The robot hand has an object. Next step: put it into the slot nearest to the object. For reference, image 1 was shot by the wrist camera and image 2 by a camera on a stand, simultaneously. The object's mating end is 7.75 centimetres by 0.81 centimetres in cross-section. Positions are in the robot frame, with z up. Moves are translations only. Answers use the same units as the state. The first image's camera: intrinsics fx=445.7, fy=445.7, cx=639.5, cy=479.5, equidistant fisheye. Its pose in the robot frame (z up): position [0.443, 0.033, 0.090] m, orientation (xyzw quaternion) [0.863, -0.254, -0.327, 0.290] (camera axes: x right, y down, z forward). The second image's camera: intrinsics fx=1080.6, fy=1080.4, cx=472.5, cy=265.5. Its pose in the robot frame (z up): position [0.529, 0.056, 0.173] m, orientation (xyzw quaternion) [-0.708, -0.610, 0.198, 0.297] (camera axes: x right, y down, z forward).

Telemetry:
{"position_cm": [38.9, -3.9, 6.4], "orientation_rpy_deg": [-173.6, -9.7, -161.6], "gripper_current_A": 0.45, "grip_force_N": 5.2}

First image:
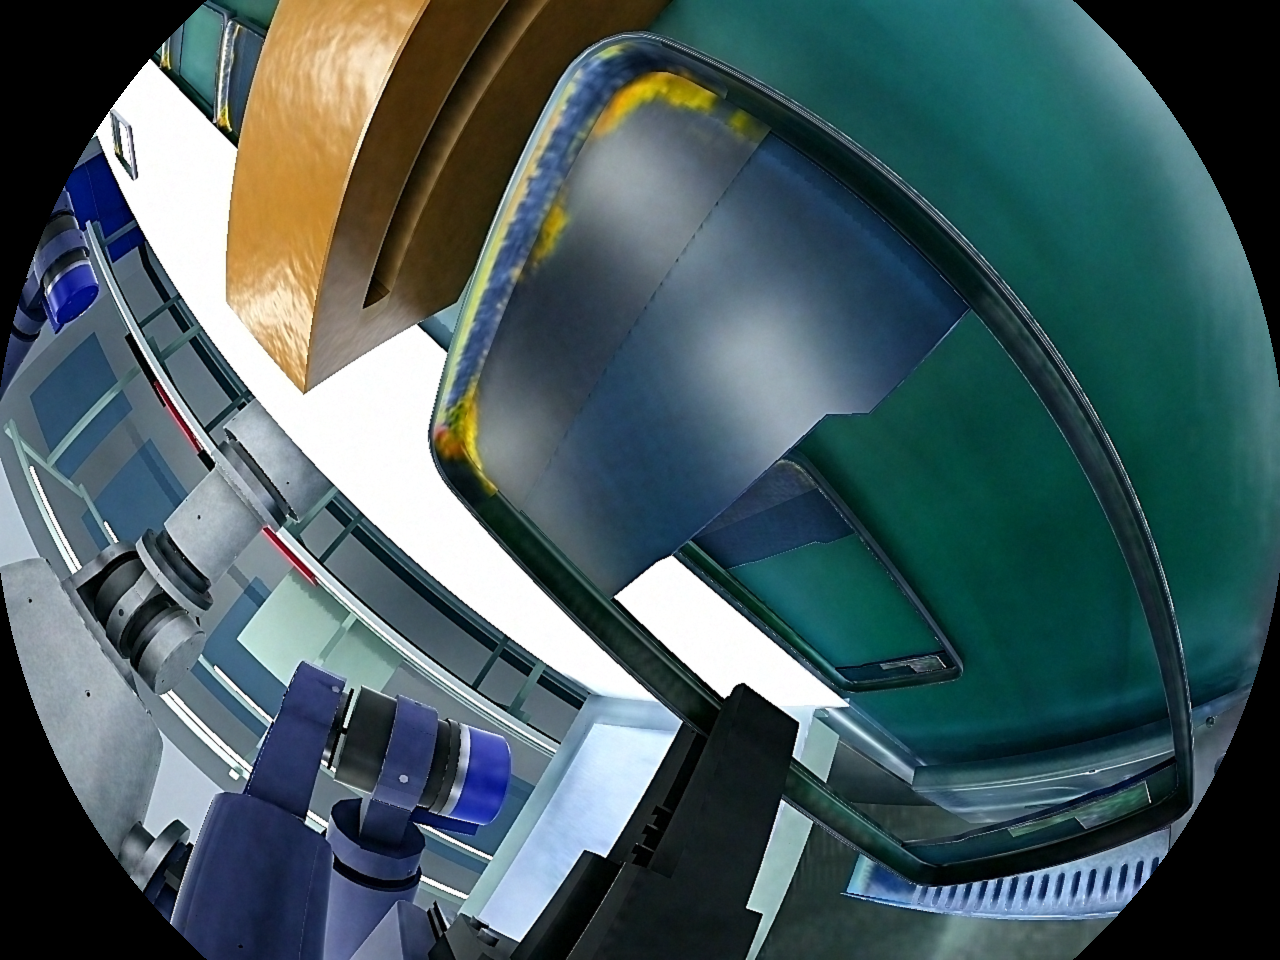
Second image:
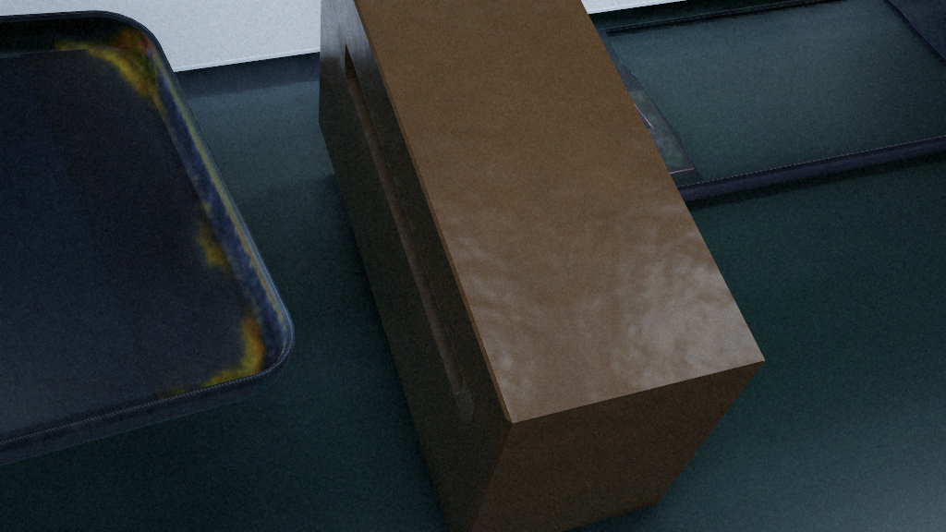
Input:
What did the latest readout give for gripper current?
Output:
0.45 A

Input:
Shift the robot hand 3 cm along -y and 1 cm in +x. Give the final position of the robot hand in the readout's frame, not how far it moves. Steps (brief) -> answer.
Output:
Now at [38.9, -3.9, 6.4]
Move by [1.0, -3.0, 0.0]
x: 38.9 + 1.0 = 39.9
y: -3.9 - 3.0 = -6.9
z: 6.4 + 0.0 = 6.4
Answer: [39.9, -6.9, 6.4]

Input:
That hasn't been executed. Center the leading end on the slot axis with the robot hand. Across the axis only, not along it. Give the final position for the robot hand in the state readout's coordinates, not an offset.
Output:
[38.6, -4.0, 4.6]
